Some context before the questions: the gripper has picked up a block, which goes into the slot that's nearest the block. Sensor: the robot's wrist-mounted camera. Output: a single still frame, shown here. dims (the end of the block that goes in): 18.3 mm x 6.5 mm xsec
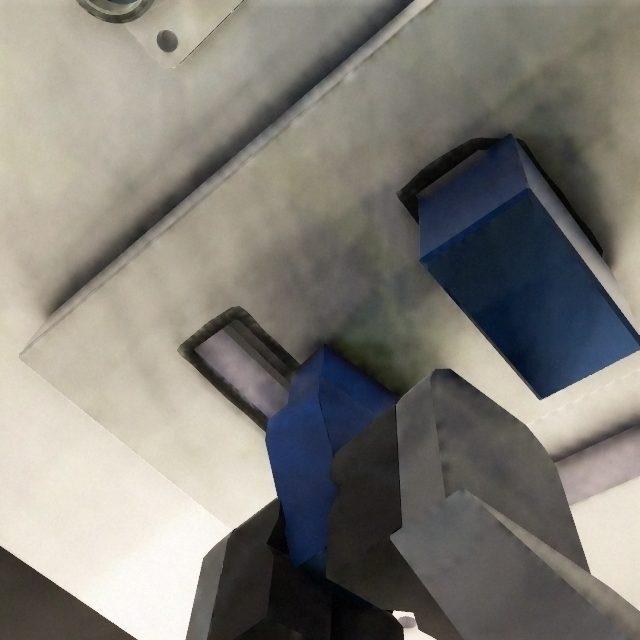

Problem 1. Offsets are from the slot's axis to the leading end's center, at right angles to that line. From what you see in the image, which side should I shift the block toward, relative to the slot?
The left

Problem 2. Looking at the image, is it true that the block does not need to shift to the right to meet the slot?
Yes

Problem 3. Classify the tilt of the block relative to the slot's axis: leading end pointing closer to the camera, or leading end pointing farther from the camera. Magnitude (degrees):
0°

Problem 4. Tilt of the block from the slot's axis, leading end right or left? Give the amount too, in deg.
left, 3°

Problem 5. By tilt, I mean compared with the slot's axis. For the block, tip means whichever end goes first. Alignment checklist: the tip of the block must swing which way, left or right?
right

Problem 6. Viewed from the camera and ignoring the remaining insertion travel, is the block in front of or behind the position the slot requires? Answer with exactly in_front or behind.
in_front

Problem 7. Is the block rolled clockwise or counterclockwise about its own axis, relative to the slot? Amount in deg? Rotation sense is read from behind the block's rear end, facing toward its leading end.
counterclockwise, 9°

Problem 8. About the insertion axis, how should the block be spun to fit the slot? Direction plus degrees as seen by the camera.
CW 9°
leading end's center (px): (362, 396)
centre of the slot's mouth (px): (268, 386)
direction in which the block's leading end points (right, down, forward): [0.06, -0.56, 0.82]
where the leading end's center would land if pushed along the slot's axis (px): (362, 391)
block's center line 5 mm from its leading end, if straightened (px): (359, 422)
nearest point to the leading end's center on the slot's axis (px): (266, 391)
